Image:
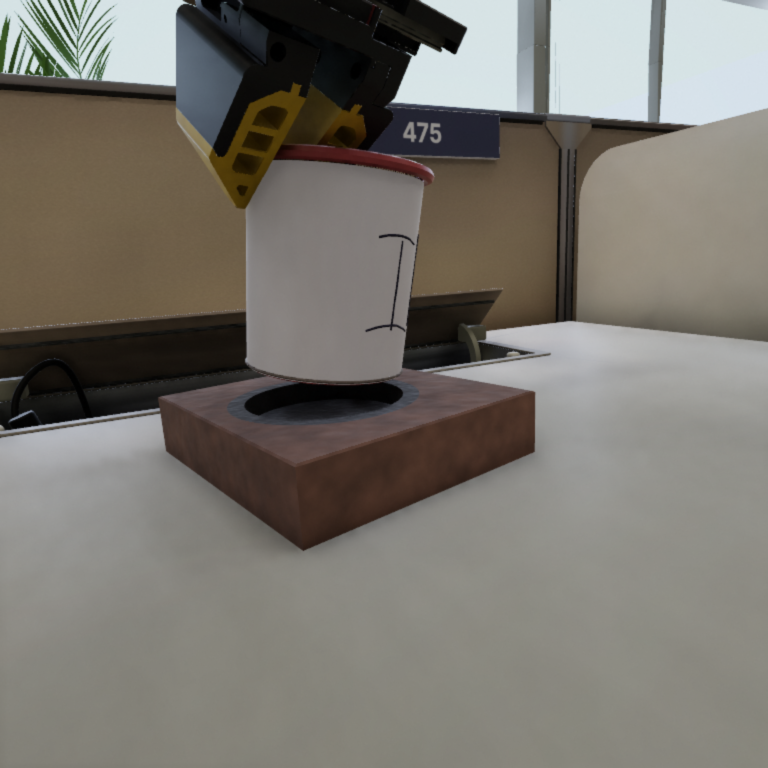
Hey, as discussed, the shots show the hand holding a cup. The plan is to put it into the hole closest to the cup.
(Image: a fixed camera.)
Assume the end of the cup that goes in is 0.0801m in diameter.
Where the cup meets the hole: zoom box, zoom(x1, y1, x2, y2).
zoom(140, 150, 520, 530)
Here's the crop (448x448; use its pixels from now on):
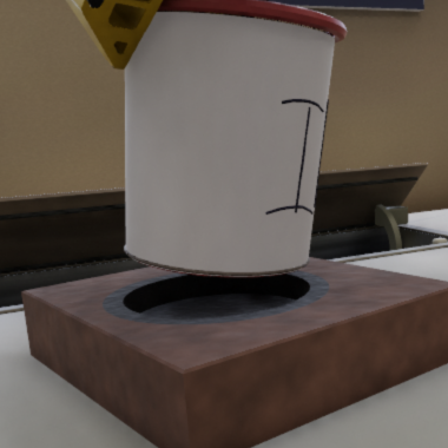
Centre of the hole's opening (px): [217, 291]
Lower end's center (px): [218, 256]
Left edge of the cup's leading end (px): [124, 251]
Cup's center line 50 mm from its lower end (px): [225, 139]
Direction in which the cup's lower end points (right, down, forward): [-0.08, 0.97, 0.24]
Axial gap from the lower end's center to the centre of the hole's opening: 14.8 mm
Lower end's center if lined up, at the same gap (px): [215, 257]
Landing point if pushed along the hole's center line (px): [220, 289]
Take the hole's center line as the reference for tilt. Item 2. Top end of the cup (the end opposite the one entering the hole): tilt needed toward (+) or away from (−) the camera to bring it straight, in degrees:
-2°
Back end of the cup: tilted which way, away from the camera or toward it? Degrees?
Toward the camera, 2°
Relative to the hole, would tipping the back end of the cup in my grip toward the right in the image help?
No
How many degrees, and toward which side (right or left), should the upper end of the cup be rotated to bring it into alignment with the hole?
8° to the left
